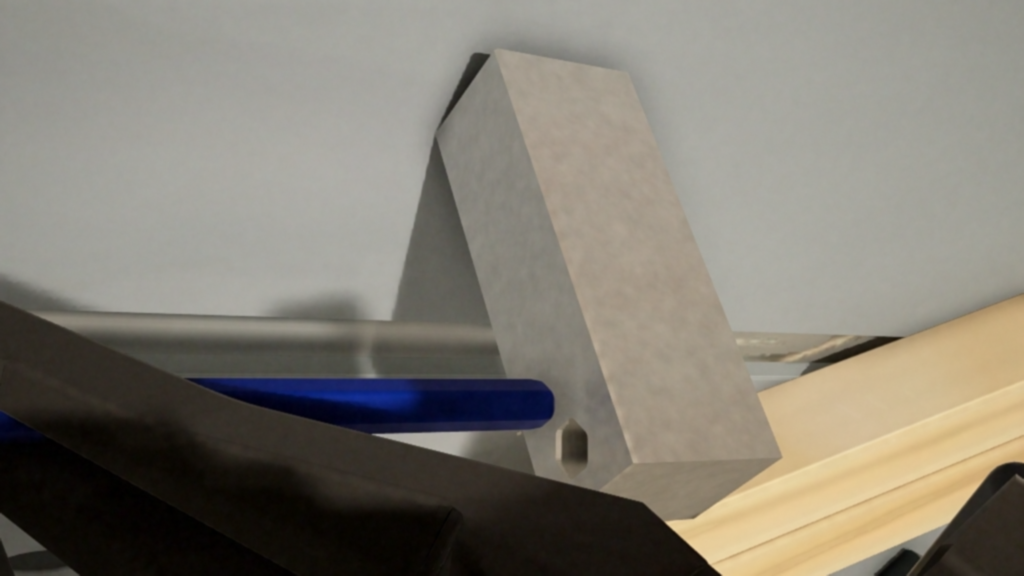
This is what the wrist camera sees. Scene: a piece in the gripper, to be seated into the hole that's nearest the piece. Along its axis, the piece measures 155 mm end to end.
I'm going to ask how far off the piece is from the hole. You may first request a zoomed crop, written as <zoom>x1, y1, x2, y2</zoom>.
<zoom>370, 296, 650, 576</zoom>
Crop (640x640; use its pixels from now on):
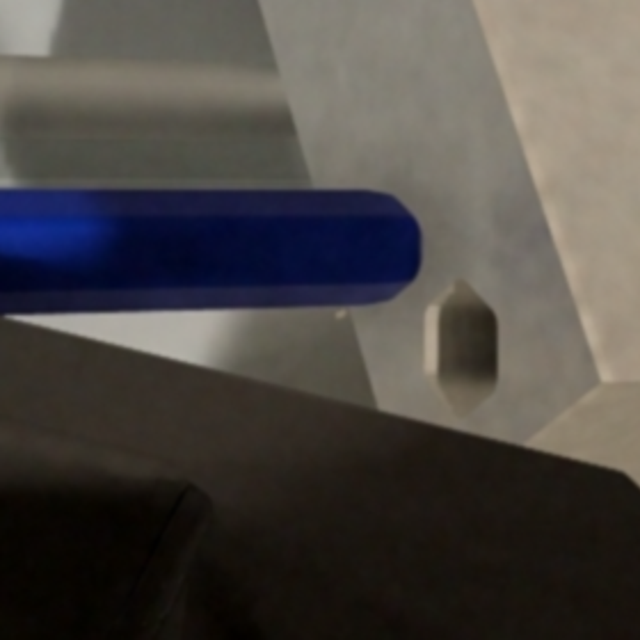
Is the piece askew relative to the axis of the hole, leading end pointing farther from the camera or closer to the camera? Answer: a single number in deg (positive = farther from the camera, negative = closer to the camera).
2
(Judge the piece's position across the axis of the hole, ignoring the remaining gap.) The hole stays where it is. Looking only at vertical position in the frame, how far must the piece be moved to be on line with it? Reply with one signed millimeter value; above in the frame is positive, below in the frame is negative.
-5.9 mm
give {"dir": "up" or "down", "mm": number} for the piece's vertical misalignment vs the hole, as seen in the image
{"dir": "up", "mm": 5.9}
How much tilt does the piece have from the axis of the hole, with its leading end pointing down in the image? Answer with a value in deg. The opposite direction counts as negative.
0
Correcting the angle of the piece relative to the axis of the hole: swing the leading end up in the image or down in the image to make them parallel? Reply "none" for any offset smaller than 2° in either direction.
none
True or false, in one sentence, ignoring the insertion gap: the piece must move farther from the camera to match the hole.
True, it must move farther from the camera.
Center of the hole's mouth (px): x=460, y=348
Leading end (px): x=405, y=247
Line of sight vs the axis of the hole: 54°
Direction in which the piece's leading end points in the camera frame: [0.82, 0.05, 0.57]
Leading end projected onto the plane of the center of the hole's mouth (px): x=475, y=246
